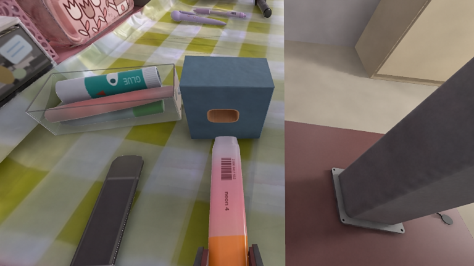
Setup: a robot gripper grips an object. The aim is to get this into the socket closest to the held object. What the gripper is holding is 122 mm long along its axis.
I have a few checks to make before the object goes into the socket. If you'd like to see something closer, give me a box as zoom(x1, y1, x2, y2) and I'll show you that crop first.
zoom(140, 90, 310, 260)
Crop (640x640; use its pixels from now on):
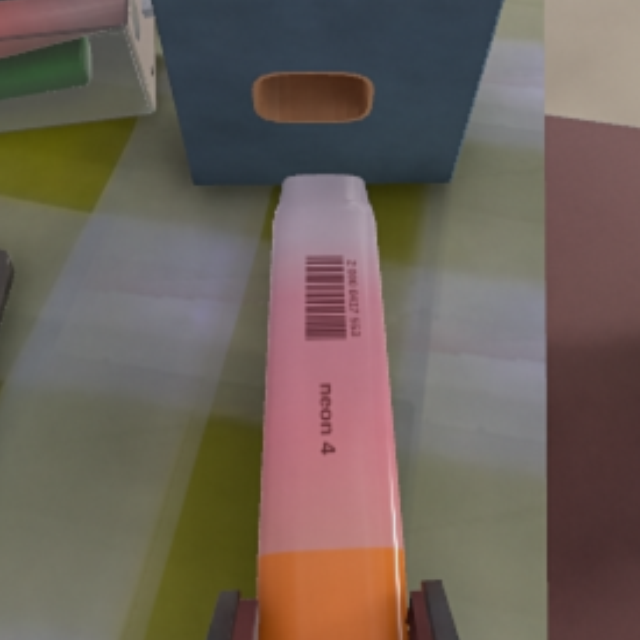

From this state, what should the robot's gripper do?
Tilt the object's rear end 4 deg farther from the camera, pivoting on its leading end. Shift the object 2 mm left and 3 mm closer to the camera. Then guide it straight in.
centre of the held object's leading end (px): (323, 186)
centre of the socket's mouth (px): (313, 98)
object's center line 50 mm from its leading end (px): (327, 368)
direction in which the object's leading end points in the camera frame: [-0.06, -0.76, 0.65]
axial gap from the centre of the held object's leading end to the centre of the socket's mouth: 29 mm
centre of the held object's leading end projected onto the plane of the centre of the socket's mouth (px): (321, 105)
